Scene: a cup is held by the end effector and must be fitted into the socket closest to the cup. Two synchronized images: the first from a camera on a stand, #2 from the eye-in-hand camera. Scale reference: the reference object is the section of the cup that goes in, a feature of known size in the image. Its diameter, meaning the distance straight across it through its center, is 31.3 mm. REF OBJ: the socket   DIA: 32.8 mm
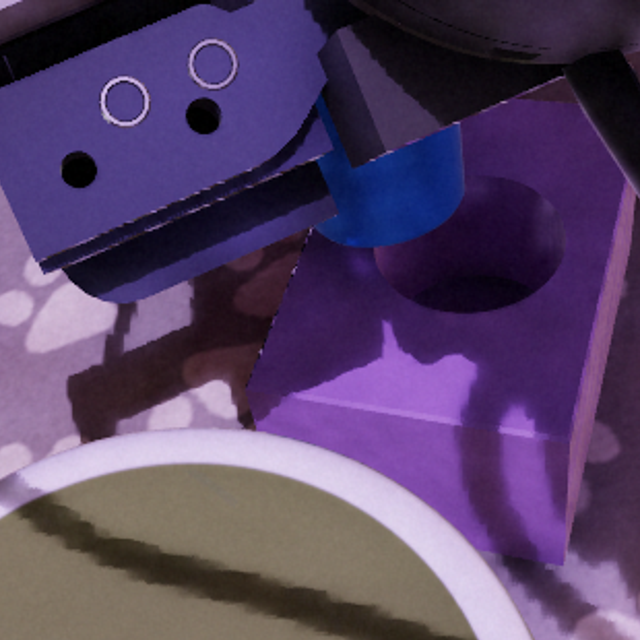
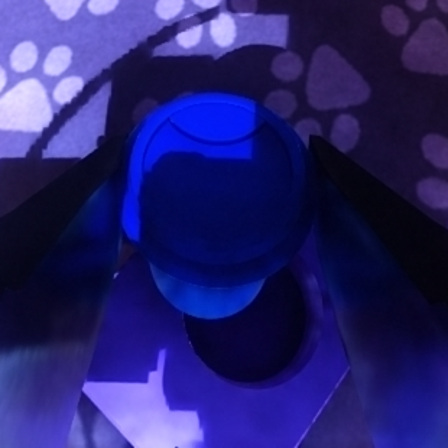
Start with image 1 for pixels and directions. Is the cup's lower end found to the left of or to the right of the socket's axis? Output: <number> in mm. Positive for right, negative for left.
-13.2
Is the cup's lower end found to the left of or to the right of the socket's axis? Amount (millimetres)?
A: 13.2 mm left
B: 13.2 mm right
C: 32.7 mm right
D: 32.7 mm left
A
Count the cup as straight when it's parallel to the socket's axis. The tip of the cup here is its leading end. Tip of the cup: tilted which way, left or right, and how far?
5° to the right
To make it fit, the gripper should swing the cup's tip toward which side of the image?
Left
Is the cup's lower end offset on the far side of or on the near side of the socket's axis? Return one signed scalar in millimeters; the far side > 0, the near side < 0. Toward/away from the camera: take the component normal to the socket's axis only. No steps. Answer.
5.0
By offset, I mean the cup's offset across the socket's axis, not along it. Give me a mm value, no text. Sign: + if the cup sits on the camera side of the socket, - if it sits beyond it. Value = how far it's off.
-5.0
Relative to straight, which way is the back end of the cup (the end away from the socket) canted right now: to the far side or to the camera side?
Far side
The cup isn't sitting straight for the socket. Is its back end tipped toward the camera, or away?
Away
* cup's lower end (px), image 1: (388, 207)
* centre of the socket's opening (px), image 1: (468, 241)
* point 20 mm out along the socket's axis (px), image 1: (464, 154)
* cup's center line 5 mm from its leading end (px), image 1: (383, 182)
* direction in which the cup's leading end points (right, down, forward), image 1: [0.25, 0.76, 0.60]
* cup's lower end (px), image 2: (208, 258)
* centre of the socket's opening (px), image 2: (252, 306)
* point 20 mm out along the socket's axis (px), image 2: (260, 302)
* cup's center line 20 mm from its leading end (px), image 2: (211, 222)
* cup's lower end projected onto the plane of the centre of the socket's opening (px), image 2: (207, 261)
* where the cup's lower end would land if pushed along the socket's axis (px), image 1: (391, 228)
